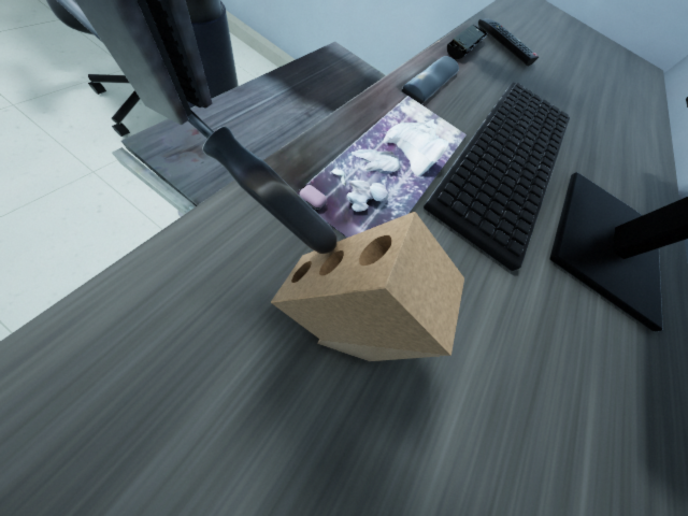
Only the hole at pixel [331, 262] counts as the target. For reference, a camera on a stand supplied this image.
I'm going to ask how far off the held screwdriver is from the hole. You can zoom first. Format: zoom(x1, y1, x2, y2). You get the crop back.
zoom(220, 160, 360, 300)
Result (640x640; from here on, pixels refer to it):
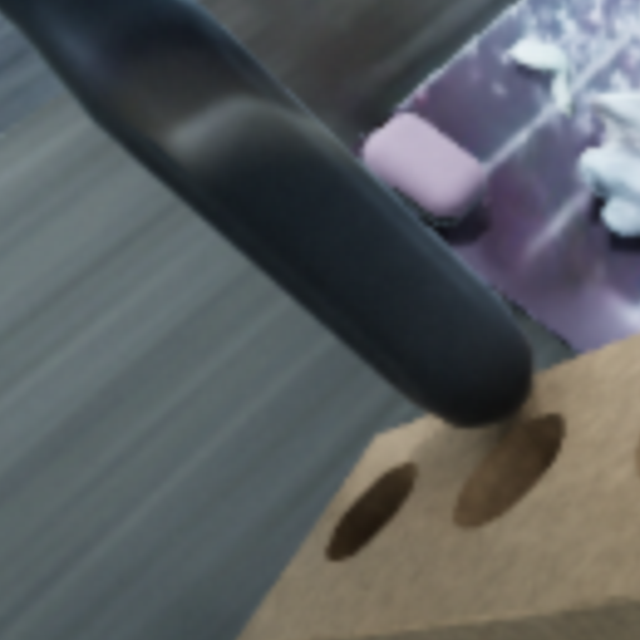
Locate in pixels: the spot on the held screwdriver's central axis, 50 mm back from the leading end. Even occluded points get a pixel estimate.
[240, 151]
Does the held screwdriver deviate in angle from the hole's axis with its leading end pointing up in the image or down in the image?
Up
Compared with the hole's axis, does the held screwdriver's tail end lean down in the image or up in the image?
Down
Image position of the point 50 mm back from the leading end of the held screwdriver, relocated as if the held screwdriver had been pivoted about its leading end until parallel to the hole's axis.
[248, 142]
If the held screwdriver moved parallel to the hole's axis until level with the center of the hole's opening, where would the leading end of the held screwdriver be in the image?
[517, 408]
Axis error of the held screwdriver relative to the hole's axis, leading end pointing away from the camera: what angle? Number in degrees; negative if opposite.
0.8
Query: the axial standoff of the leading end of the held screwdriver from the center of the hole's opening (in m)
0.000 m
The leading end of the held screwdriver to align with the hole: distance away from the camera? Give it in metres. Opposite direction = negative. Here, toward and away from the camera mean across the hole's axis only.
-0.014
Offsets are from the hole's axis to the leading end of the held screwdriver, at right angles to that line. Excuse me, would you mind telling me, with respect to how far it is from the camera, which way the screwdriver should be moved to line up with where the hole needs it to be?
Nearer the camera
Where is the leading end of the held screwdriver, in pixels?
[515, 406]
